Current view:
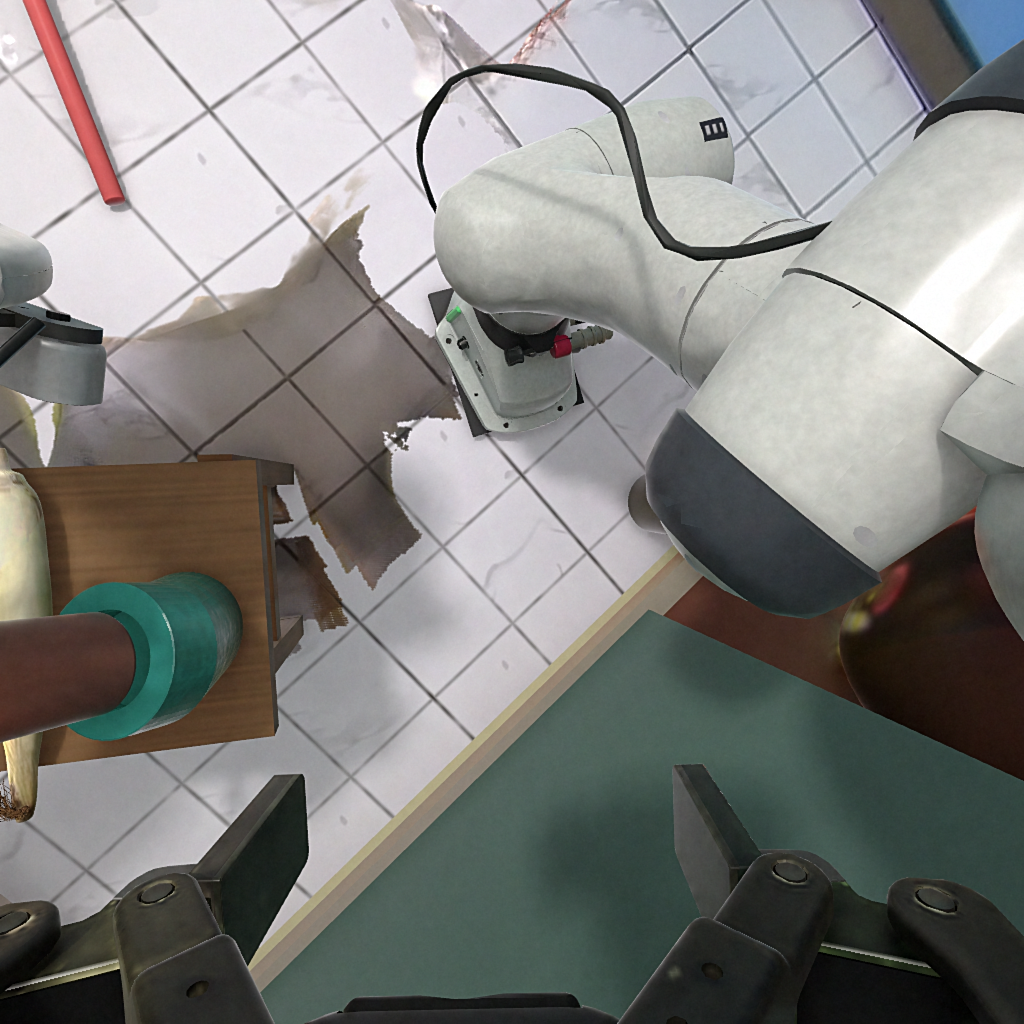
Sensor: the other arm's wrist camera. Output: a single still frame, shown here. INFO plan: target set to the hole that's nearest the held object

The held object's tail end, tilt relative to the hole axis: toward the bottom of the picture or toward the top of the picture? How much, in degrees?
2° down
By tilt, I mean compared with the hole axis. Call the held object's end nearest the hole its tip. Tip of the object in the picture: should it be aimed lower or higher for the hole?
lower
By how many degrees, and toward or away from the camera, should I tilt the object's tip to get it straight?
6 degrees, away from the camera.
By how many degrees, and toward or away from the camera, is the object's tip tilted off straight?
6 degrees, toward the camera.
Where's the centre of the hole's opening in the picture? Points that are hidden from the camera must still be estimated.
(106, 660)
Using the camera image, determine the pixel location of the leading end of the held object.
(99, 662)
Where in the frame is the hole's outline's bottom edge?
(109, 712)
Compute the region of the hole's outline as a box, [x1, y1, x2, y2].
[65, 609, 150, 712]
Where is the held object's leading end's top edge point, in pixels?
(95, 613)
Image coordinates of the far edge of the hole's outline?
(64, 666)
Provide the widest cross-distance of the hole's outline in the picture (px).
103
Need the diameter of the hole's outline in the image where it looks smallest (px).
84
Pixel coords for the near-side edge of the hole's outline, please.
(150, 654)
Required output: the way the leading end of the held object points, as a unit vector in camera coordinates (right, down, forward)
[0.29, 0.07, 0.95]
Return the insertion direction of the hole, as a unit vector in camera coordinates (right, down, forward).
[0.20, 0.12, 0.97]
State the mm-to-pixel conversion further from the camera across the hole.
1.3
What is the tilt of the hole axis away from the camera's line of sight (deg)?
45
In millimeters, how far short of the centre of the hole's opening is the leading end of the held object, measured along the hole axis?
5.8 mm
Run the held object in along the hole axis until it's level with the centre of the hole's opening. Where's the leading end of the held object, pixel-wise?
(107, 661)
